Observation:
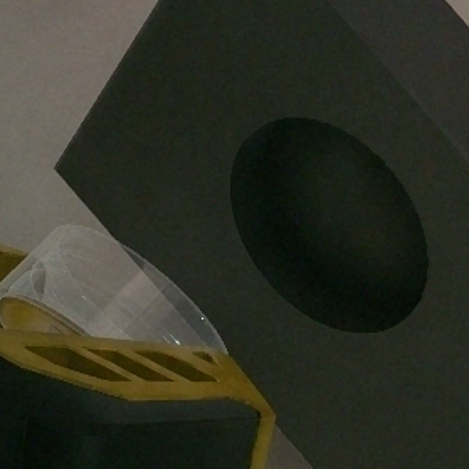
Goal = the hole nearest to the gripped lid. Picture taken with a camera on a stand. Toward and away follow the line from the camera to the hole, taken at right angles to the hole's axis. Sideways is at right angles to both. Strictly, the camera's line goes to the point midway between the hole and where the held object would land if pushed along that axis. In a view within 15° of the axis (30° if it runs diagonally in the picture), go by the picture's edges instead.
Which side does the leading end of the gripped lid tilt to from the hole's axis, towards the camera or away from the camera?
Towards
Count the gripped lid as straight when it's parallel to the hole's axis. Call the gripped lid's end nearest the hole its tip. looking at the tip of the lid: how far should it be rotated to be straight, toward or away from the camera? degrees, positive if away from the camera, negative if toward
+15°
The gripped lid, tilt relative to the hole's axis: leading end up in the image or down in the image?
Up
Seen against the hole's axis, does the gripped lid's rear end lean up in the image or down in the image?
Down
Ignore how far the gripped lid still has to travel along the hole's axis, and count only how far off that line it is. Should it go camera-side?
Yes.
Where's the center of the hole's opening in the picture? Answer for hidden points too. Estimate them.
(324, 229)
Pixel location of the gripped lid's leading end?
(141, 306)
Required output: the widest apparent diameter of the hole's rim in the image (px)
241 px
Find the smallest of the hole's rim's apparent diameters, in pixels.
165 px
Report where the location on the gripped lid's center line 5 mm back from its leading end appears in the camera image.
(121, 327)
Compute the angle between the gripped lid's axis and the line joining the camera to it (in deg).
72 deg
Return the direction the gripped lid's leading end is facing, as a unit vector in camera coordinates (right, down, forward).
[0.52, -0.67, 0.53]
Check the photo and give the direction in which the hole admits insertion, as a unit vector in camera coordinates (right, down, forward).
[0.51, -0.43, 0.75]
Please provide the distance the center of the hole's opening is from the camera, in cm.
17.6 cm
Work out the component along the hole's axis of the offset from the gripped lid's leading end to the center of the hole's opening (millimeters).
16.0 mm
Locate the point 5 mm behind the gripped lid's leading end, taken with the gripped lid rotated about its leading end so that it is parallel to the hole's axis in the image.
(120, 321)
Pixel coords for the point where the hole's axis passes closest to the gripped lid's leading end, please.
(263, 276)
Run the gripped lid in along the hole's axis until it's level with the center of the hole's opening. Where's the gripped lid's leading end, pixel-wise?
(203, 262)
